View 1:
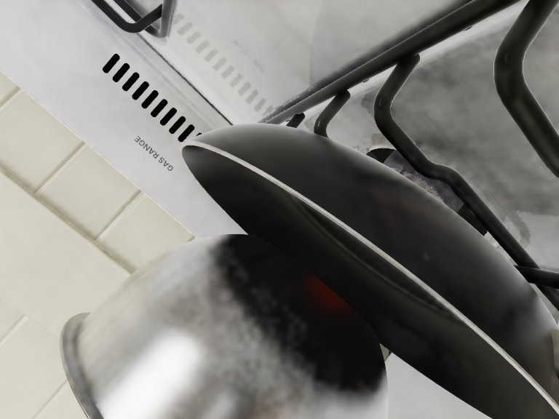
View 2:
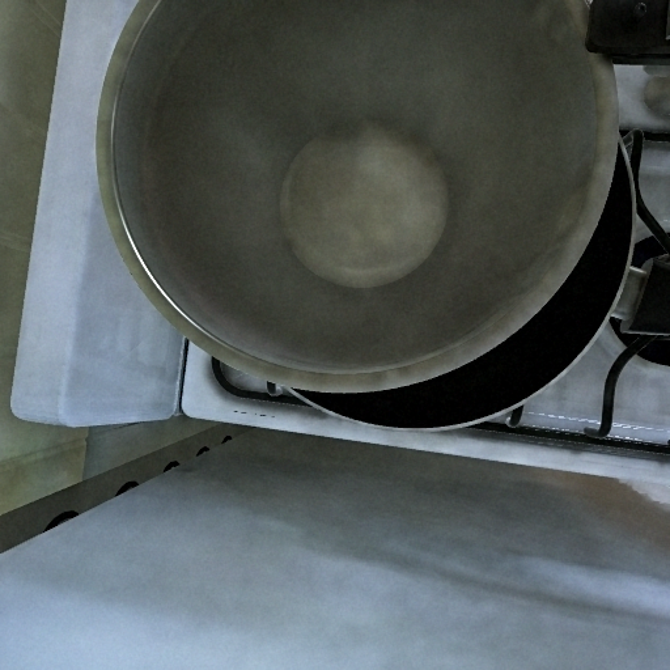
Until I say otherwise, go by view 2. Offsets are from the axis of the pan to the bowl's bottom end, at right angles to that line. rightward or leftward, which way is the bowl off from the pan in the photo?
leftward
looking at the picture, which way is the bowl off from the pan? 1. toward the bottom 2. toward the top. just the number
2
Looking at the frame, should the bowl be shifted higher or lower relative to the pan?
Lower
